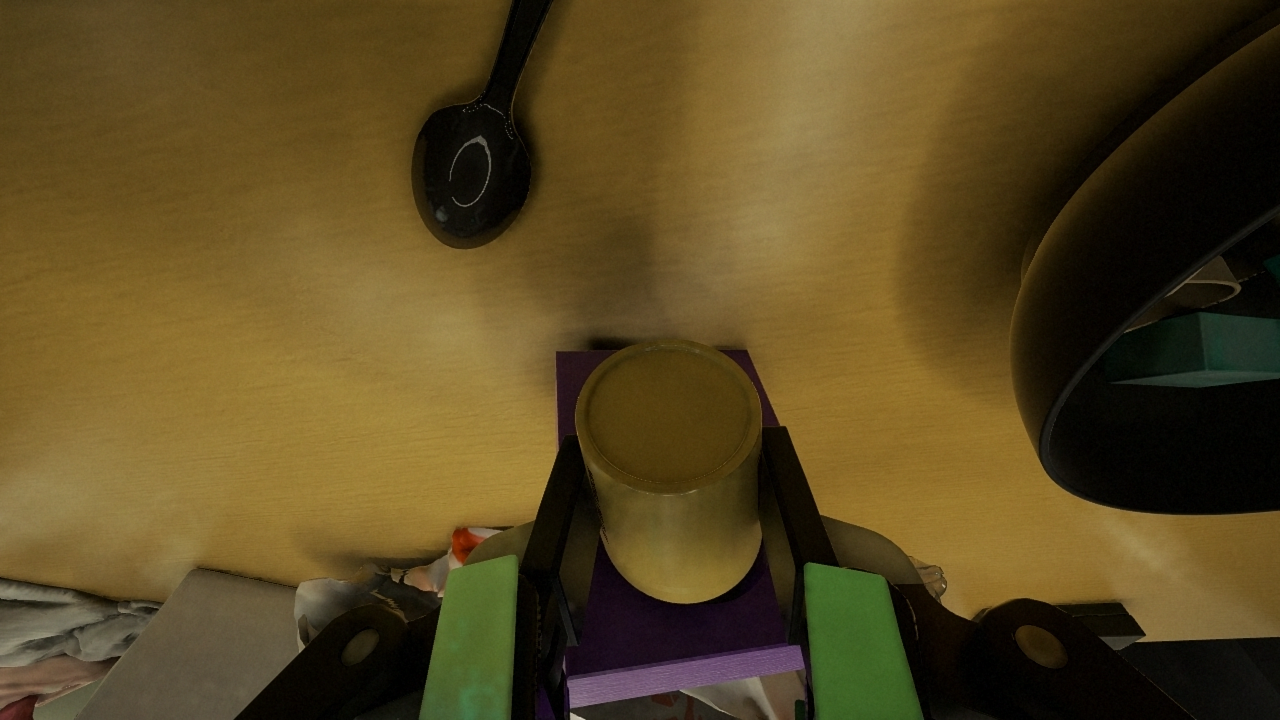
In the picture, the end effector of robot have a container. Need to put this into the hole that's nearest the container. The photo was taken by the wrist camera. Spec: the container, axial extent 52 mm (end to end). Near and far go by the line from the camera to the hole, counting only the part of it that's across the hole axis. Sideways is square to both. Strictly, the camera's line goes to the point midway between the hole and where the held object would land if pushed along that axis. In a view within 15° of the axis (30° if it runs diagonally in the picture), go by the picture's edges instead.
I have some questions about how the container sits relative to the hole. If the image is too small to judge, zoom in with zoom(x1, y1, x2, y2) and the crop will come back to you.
zoom(480, 260, 940, 720)
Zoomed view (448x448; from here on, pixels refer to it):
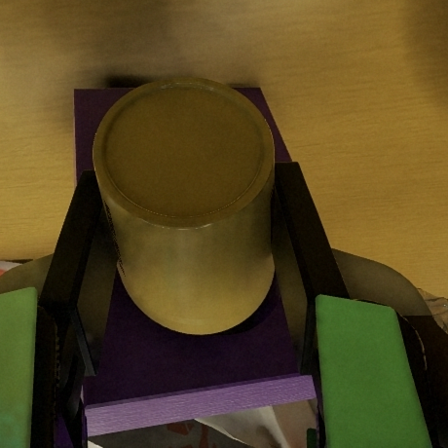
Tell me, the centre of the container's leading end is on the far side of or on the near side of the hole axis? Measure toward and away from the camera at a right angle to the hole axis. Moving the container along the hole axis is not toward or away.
near side
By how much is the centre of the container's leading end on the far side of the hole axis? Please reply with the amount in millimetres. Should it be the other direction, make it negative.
-8.2
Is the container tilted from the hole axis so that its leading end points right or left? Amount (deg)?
right, 12.3 deg
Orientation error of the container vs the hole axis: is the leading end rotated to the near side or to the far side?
far side
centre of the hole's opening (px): (209, 249)
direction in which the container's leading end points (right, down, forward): [0.12, 0.68, 0.73]
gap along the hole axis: 12.1 mm
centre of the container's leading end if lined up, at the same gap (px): (218, 231)
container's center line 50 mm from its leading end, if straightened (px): (241, 138)
